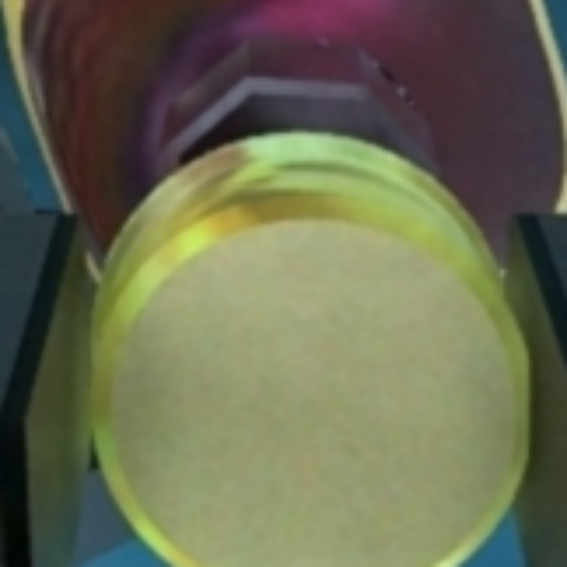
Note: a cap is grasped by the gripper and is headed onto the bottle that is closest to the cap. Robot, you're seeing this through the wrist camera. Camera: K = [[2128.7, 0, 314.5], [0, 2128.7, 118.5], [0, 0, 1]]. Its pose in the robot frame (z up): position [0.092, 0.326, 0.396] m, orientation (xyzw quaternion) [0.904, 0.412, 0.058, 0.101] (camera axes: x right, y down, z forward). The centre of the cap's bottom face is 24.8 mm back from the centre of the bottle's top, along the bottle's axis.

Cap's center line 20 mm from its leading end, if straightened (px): (304,424)
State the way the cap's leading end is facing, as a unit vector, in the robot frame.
[0.06, -0.06, -1.00]
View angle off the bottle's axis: 16 deg
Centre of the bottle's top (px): (295,218)
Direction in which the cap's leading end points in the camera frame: [-0.03, -0.15, 0.99]
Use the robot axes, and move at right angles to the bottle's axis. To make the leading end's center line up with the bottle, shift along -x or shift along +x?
-x
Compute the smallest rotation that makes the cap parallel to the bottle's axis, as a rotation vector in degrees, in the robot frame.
[3, 4, 0]
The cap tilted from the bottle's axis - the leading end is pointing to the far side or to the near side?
Far side
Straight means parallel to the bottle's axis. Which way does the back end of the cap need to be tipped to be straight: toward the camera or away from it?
The back end needs to be tipped away from the camera.
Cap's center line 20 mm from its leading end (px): (305,401)
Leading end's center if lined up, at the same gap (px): (299,303)
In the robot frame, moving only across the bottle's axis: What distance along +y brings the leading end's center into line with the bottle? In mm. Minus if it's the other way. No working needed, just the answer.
1.5
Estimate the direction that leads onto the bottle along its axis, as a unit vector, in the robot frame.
[0.00, 0.00, -1.00]
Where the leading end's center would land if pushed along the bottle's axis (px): (296,243)
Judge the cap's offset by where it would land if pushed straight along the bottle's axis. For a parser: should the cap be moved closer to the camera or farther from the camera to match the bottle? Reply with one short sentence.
It should be moved closer to the camera.
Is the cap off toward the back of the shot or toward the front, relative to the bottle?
Toward the back
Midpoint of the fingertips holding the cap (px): (298,363)
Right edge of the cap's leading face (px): (506,322)
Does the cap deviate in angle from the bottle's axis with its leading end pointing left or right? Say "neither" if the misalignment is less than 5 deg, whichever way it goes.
neither
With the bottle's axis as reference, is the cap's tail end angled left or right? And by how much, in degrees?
Right, 1 deg
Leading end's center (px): (300,332)
